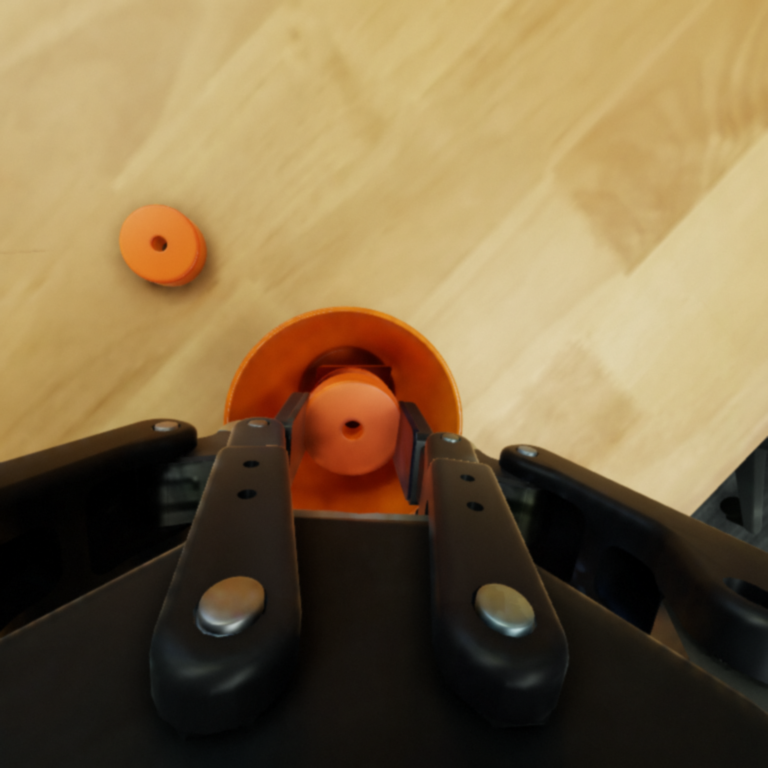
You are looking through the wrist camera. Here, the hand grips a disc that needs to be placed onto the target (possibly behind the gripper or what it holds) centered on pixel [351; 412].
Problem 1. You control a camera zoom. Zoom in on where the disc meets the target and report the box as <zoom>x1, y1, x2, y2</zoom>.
<zoom>220, 330, 410, 520</zoom>
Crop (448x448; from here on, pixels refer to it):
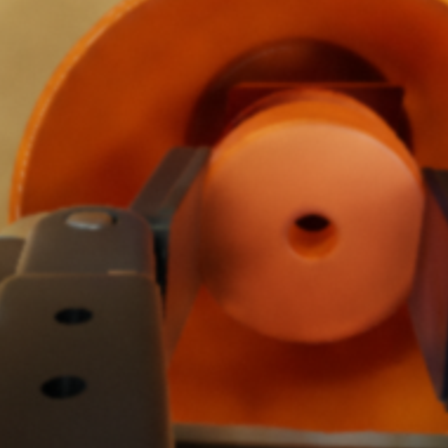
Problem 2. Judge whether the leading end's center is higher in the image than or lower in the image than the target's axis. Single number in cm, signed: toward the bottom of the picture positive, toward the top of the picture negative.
0.0
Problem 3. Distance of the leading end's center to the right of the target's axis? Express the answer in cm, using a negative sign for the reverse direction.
0.0
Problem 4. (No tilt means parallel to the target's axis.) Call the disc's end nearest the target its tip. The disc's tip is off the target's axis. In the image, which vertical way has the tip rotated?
Up
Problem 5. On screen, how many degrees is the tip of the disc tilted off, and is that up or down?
11°, up
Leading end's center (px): (312, 210)
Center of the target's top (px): (309, 194)
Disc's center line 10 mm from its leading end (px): (312, 236)
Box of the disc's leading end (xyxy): [197, 100, 424, 311]
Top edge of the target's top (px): (308, 89)
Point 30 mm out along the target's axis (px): (312, 235)
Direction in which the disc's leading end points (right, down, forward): [-0.09, -0.30, 0.95]
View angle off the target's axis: 11°
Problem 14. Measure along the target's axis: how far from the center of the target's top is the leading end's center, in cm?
Hard to tell from nearly end-on: about 0.8 to 2.4 cm. A side view would help.
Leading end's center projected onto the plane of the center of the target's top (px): (311, 195)
